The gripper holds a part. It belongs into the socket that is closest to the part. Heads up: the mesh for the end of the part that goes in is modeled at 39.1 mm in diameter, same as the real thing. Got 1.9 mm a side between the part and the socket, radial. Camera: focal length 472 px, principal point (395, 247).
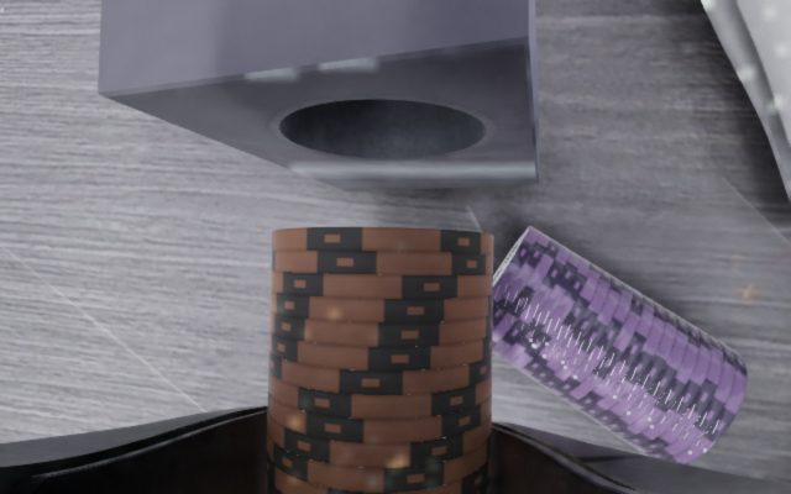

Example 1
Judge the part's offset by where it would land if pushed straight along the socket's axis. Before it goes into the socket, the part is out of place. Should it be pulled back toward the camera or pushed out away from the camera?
Pushed out
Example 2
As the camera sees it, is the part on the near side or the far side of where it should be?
the near side
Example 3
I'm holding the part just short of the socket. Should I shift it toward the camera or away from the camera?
I should shift it away from the camera.
